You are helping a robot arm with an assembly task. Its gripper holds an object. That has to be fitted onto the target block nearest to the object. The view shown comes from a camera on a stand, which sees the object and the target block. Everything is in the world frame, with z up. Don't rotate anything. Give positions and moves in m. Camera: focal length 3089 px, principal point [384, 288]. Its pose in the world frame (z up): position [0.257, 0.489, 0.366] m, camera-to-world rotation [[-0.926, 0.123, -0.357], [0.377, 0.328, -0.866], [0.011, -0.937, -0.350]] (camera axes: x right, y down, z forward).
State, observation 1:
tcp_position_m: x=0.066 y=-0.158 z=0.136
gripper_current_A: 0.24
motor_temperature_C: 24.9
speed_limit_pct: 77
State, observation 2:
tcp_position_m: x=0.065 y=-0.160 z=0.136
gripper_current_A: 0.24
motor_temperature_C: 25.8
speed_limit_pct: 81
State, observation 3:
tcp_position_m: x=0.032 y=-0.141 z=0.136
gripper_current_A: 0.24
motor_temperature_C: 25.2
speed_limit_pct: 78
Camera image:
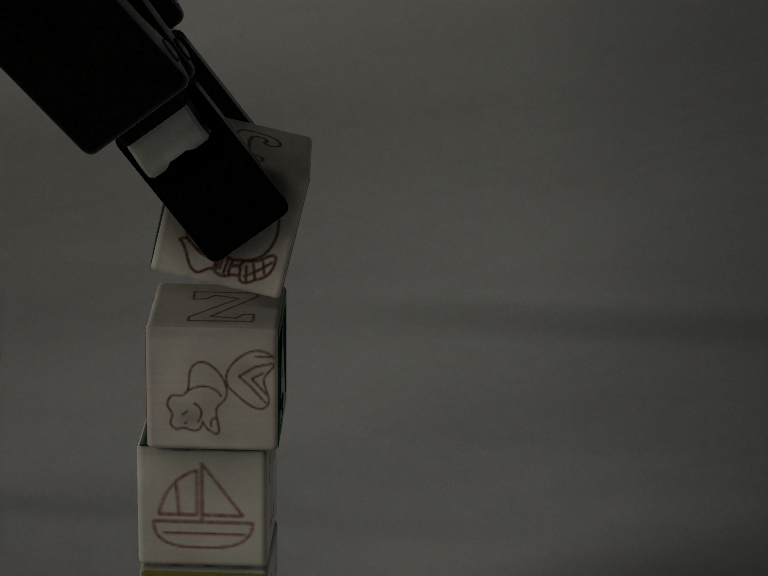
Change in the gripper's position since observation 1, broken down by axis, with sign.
x=-0.034 y=0.017 z=0.000
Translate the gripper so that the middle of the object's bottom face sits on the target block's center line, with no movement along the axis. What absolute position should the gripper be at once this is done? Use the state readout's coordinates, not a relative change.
x=0.032 y=-0.142 z=0.136
